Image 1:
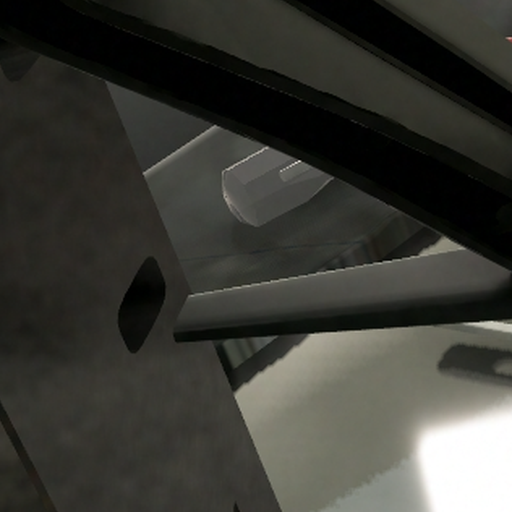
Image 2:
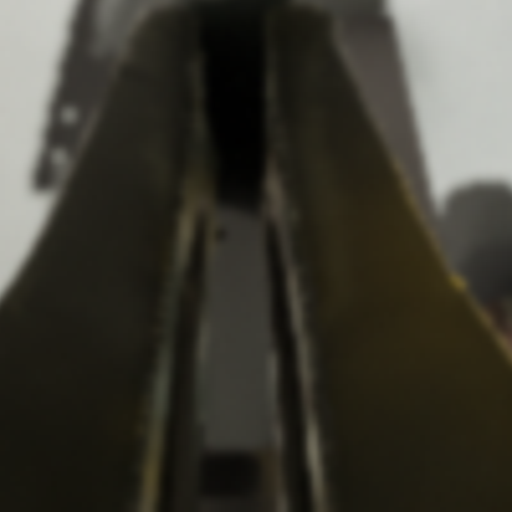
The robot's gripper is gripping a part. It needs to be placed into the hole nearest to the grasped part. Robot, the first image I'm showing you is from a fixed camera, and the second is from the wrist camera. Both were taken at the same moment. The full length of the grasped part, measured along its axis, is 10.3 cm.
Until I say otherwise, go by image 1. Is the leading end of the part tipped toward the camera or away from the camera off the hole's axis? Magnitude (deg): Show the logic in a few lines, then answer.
If it were straight, the part would be seen about 65° from end-on
It's seen about 66° from end-on
Its back end leans 66 - 65 = 1° away from the camera, so its leading end points toward the camera
So: Toward, 1°
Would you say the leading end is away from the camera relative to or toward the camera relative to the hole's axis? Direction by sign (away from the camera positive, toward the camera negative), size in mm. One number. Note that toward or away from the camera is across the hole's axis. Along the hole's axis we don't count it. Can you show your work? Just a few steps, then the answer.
Image 1: leading end at (183, 318), hole at (142, 304)
Image 2: leading end at (241, 442), hole at (200, 475)
Let g be the gap along the axis, d the offset away from image 1's camera, and s the offset downward in image 1
s ≈ 2.1 mm
In image 1 it looks 4.1 mm out along the axis: 0.89 g + 0.45 d = 4.1
In image 2 it looks 4.2 mm across the axis (right is positive): -0.81 d + 0.58 s = 4.2
Solving: g = 6.5 mm, d = -3.7 mm
So: -3.7
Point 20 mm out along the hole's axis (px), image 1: (316, 281)
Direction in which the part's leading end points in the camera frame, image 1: [-0.86, 0.09, 0.51]
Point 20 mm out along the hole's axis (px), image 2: (197, 357)
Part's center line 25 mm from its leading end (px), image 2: (236, 276)
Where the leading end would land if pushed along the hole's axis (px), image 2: (241, 477)
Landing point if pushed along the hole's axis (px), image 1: (129, 325)
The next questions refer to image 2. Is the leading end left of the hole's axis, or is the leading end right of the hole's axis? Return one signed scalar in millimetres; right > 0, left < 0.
4.2
